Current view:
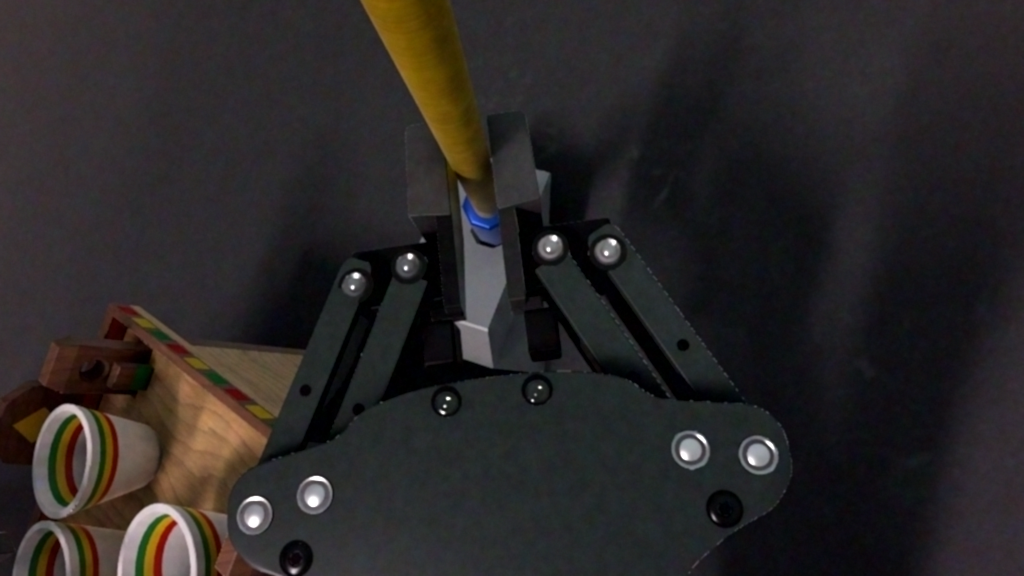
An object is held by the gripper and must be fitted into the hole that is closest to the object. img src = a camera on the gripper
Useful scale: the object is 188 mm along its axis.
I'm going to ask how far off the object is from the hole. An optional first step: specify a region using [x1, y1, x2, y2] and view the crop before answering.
[380, 90, 610, 320]
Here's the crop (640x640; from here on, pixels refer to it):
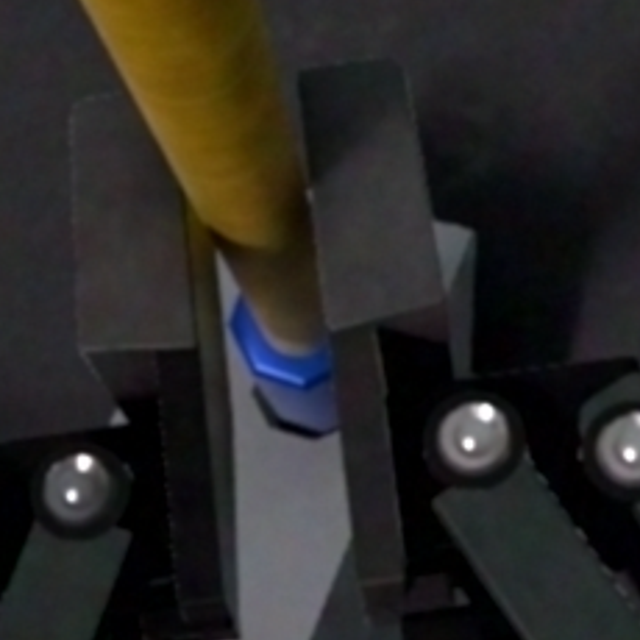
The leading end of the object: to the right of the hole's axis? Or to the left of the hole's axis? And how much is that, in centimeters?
Right, 0.13 cm
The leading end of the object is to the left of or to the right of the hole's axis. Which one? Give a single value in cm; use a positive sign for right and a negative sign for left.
0.13
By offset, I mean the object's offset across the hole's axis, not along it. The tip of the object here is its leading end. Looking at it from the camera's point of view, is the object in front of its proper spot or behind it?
front
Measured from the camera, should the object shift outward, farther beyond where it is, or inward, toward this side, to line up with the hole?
Outward
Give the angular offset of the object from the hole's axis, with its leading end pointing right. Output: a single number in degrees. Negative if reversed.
2
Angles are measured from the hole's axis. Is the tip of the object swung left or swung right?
It's swung right.
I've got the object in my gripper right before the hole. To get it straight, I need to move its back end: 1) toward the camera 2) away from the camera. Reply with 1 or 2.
2
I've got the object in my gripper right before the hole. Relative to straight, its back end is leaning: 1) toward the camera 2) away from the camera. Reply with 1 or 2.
1
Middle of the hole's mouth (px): (312, 388)
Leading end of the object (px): (320, 372)
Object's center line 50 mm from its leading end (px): (293, 303)
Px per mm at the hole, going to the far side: 6.3
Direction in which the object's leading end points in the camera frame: [0.03, 0.04, 1.00]
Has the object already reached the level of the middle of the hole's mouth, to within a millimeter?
No
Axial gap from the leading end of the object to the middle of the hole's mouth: 1.58 cm
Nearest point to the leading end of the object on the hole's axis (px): (305, 320)
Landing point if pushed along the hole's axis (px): (327, 438)
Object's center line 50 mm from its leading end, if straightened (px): (295, 97)
